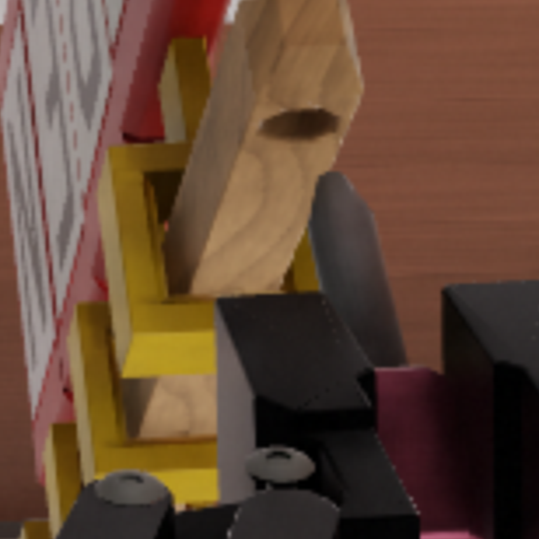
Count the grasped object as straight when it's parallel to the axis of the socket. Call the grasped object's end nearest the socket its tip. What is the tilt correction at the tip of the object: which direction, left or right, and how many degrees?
Right, 2°

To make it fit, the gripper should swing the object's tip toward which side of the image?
Right

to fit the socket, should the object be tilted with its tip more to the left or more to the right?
right

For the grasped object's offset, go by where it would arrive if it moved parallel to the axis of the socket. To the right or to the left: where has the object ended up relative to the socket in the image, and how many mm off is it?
To the right, 1.8 mm

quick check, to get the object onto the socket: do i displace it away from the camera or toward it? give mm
away from the camera, 5.4 mm

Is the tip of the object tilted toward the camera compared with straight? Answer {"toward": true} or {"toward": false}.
{"toward": false}
